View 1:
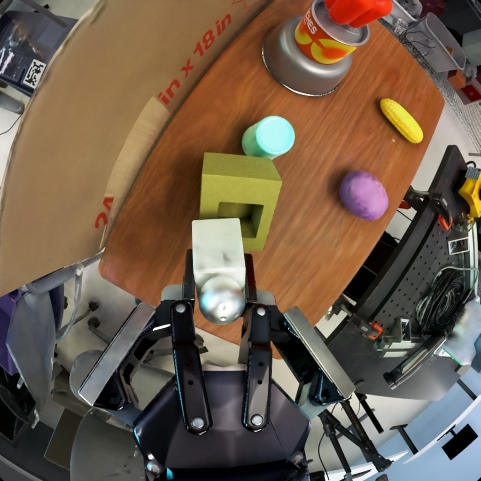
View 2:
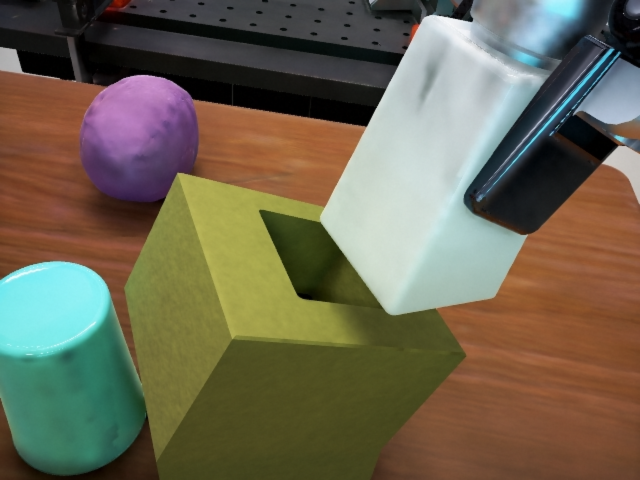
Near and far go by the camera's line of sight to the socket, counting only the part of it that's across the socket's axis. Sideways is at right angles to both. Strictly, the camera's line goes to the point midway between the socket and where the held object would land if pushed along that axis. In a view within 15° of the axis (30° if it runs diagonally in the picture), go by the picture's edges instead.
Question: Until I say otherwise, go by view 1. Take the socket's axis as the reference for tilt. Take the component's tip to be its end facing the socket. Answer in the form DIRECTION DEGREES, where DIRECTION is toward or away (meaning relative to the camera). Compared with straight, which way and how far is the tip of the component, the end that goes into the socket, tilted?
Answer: away 11

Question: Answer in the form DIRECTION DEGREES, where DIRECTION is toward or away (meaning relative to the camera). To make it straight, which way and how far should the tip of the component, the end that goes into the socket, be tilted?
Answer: toward 11

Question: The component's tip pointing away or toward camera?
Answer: away

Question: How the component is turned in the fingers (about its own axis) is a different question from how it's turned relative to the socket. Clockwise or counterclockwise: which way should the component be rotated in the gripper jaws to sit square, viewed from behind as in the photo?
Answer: Clockwise

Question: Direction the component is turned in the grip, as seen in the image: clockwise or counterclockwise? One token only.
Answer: counterclockwise

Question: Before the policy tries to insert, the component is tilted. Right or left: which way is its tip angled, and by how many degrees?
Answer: Left, 2 degrees

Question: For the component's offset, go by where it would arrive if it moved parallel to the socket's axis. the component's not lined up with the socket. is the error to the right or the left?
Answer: to the left

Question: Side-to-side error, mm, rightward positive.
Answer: -18.7 mm

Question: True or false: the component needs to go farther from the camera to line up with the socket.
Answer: False

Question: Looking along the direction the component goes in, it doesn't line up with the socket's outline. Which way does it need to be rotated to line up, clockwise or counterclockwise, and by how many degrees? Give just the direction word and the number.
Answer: clockwise 7

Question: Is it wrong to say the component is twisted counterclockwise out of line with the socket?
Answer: No
